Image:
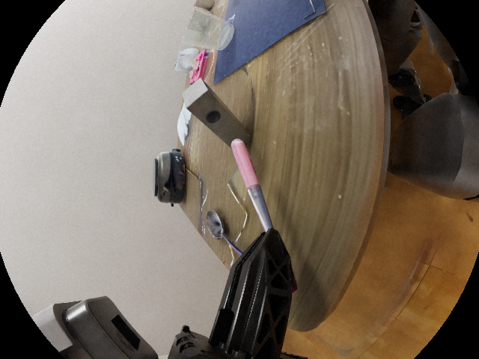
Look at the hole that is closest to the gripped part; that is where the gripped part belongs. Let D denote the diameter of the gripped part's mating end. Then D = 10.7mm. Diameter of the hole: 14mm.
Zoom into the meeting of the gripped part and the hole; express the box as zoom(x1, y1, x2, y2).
zoom(170, 90, 270, 190)
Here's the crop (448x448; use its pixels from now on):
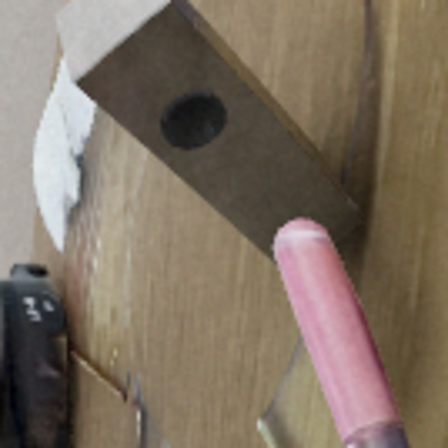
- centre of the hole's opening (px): (193, 120)
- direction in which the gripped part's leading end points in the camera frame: [-0.29, -0.85, 0.43]
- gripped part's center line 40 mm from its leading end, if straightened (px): (384, 392)
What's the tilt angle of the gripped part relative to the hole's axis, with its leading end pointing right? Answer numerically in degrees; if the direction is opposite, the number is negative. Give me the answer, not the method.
6
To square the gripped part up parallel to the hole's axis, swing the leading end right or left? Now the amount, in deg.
left, 6°
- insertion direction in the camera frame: [-0.35, -0.76, 0.55]
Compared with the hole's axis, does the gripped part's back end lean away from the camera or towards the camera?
away
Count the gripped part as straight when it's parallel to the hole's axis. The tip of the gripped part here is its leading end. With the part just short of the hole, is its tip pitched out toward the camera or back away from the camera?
Out toward the camera
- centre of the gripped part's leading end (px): (295, 228)
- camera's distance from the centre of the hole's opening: 16.2 cm
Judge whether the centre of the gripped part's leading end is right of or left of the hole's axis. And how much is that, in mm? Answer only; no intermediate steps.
right, 7.8 mm
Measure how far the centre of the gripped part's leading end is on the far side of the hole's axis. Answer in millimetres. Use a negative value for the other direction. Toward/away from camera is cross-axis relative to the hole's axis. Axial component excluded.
8.9
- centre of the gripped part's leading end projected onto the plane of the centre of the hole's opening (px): (242, 133)
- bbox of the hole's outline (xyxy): [160, 91, 226, 149]
